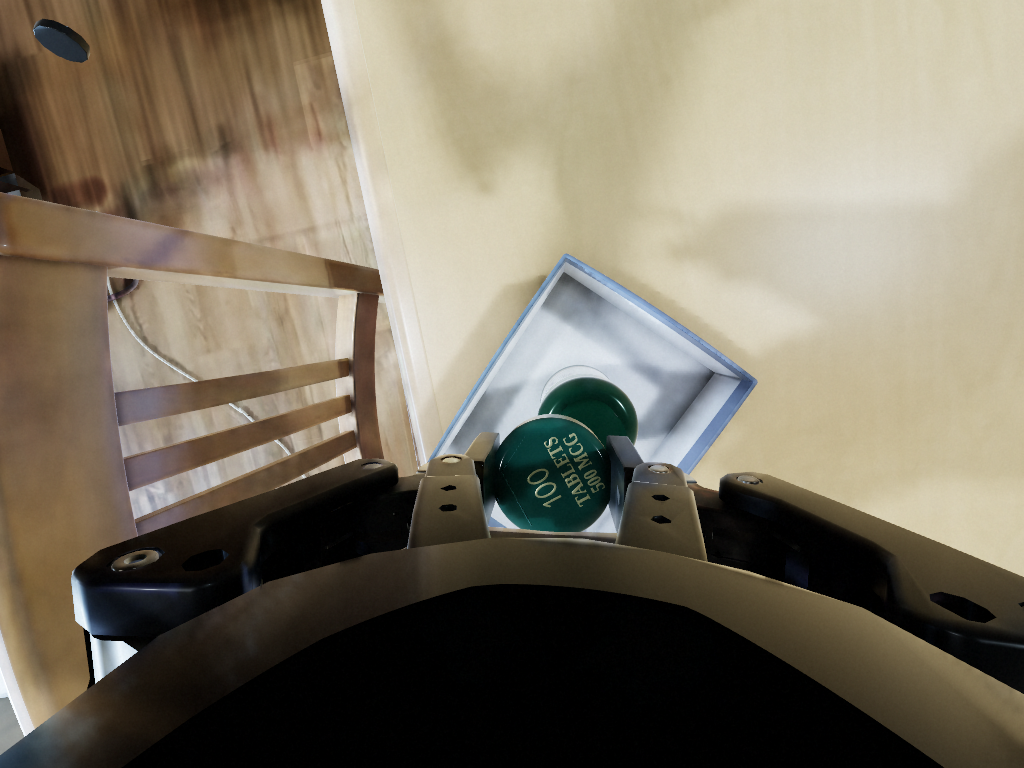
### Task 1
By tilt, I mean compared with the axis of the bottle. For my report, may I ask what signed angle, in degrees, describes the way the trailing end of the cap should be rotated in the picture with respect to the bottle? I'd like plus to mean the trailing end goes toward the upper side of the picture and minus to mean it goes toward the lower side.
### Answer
-6°
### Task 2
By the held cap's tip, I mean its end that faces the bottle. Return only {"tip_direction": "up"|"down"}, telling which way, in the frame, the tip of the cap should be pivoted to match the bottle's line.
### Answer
{"tip_direction": "up"}
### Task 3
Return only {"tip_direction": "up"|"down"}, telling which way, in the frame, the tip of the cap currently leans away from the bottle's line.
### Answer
{"tip_direction": "down"}
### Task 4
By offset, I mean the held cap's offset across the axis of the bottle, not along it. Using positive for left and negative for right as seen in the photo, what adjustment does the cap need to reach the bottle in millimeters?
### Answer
-17.1 mm
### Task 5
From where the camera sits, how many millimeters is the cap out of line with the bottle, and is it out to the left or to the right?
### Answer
17.1 mm, to the left
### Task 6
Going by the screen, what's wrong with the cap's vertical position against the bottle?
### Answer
It's low
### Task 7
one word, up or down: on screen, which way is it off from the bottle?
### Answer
down
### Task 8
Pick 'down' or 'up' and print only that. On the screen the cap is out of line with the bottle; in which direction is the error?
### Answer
down
